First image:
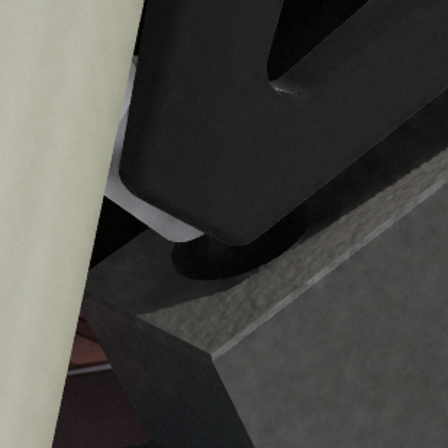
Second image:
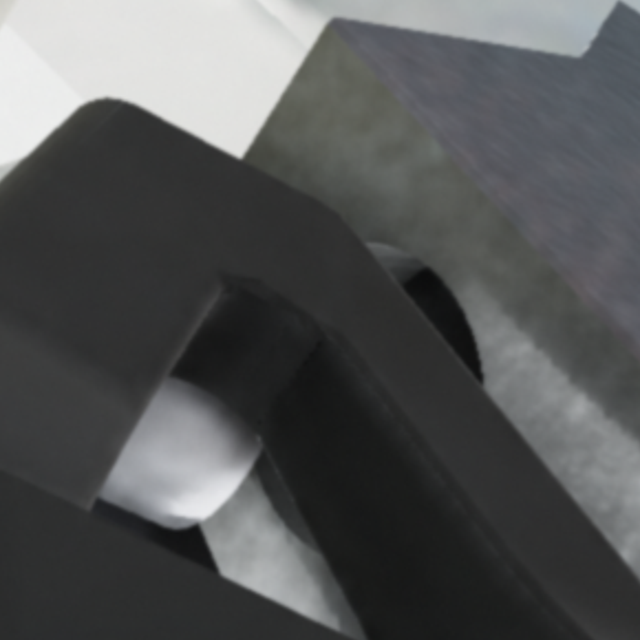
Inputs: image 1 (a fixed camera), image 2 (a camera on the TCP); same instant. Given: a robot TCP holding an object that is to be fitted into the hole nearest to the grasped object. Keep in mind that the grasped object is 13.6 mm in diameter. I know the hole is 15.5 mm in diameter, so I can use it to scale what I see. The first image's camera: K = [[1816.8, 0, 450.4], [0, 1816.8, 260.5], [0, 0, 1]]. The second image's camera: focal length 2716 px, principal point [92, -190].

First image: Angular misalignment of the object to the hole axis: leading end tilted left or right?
right
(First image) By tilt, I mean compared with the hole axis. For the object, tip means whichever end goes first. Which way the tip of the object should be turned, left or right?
It should be turned to the left.
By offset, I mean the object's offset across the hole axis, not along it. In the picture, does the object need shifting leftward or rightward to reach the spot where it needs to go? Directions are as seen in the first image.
It needs shifting rightward.
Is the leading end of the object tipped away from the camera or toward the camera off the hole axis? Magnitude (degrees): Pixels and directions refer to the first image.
8.8° away
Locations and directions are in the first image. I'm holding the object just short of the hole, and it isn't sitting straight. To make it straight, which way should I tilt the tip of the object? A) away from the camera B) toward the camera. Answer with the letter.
B
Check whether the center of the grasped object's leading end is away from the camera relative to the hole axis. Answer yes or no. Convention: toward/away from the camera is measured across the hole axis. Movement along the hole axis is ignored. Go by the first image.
no
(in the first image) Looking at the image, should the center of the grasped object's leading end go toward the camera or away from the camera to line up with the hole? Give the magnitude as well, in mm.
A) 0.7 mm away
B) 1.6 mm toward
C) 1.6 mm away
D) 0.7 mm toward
C
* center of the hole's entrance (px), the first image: [241, 234]
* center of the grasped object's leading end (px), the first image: [204, 182]
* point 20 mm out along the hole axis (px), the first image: [164, 66]
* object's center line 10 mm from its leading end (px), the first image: [130, 130]
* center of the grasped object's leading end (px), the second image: [219, 390]
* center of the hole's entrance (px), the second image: [360, 402]
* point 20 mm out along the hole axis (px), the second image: [57, 394]
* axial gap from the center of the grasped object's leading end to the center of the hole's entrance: 7.8 mm
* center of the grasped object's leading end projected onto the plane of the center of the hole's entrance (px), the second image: [329, 393]
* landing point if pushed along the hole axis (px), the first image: [234, 246]
